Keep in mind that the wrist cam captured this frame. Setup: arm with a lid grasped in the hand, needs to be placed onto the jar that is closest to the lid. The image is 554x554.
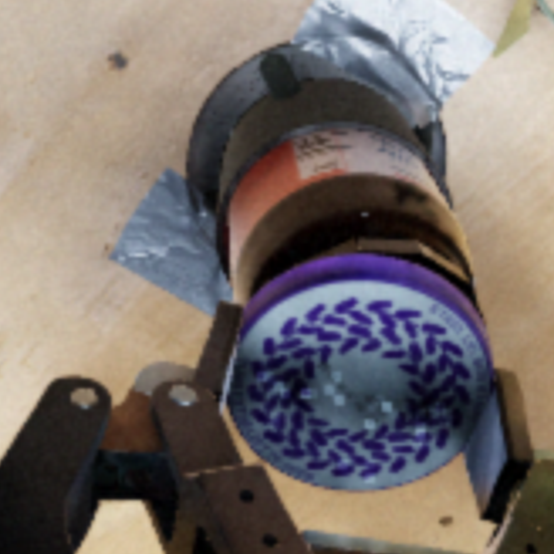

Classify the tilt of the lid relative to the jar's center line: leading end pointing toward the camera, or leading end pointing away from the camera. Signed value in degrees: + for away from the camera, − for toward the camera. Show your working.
Leading end at (358, 373)
10 mm back along its center line: (359, 398)
If it were straight, that would be at (365, 398)
The difference has a component of 1.4 px toward the camera
At about 3.26 px/mm, that's 1.4 / 3.26 = 0.4 mm
Its tail end leans asin(0.4 / 10) = 2° that way, so its leading end points away from the camera
Answer: 2
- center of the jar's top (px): (375, 352)
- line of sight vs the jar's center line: 36°
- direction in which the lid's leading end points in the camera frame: [-0.05, -0.54, 0.84]
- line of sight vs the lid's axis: 36°
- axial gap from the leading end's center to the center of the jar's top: 8.0 mm
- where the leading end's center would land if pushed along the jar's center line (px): (353, 355)
